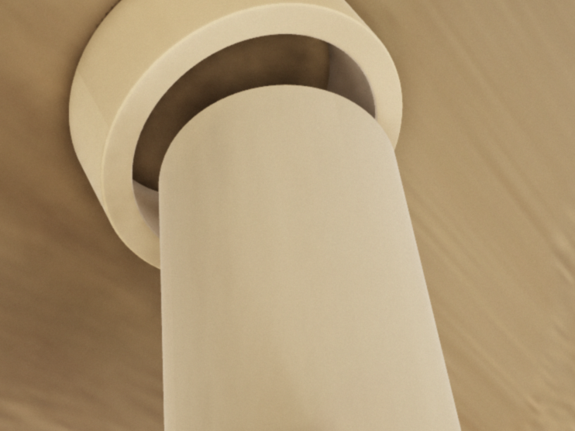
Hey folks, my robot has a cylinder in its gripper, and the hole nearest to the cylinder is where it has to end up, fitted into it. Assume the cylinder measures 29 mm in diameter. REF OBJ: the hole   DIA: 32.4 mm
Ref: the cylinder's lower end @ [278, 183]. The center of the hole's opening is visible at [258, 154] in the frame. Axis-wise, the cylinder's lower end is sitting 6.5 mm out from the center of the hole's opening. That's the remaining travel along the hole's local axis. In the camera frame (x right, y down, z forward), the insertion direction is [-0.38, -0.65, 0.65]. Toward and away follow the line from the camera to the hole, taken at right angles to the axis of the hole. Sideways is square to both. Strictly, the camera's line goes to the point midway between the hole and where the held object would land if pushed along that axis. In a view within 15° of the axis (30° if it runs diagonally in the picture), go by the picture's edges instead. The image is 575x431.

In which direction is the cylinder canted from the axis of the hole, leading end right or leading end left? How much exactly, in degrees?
16.8° right

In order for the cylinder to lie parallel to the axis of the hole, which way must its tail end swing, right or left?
right

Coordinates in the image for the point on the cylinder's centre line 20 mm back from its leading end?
[293, 299]

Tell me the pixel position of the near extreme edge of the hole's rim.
[197, 65]

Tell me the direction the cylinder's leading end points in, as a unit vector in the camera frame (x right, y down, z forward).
[-0.07, -0.72, 0.69]

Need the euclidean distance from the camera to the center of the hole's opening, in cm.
15.0 cm

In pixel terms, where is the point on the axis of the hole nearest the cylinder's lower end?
[278, 183]

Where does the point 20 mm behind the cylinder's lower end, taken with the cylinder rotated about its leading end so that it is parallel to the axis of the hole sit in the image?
[348, 286]

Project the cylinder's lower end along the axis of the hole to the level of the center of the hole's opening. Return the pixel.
[258, 154]
